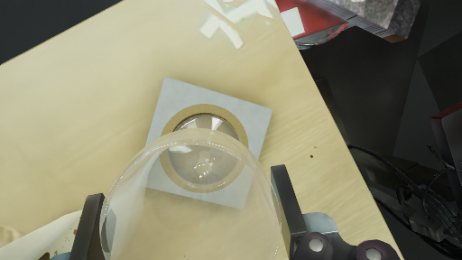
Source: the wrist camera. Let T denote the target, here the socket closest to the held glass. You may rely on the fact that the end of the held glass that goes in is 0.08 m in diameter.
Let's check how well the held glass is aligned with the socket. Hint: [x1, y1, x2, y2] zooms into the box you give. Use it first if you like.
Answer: [140, 30, 370, 260]
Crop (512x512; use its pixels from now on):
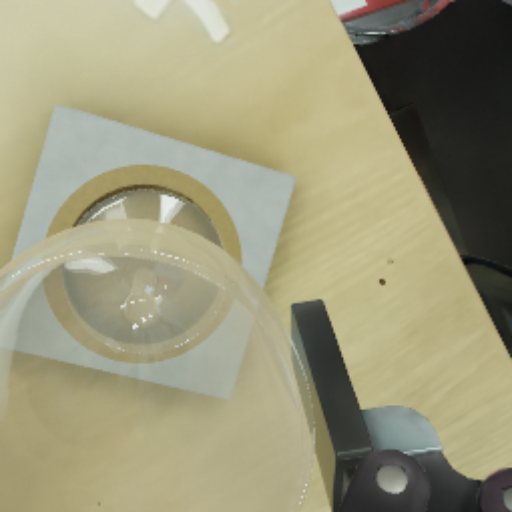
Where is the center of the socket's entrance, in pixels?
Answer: [144, 265]
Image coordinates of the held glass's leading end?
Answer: [146, 272]
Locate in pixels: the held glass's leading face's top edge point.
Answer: [145, 189]
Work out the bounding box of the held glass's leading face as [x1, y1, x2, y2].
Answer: [62, 189, 228, 353]
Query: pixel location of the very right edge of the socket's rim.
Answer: [223, 263]
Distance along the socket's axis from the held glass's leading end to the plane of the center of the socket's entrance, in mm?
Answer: Hard to tell when looking along the axis: probably 5 to 41 mm. A look from the side would settle it.
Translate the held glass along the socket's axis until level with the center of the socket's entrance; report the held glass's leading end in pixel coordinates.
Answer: [143, 268]
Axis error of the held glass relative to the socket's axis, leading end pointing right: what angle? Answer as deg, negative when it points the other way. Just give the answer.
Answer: 8
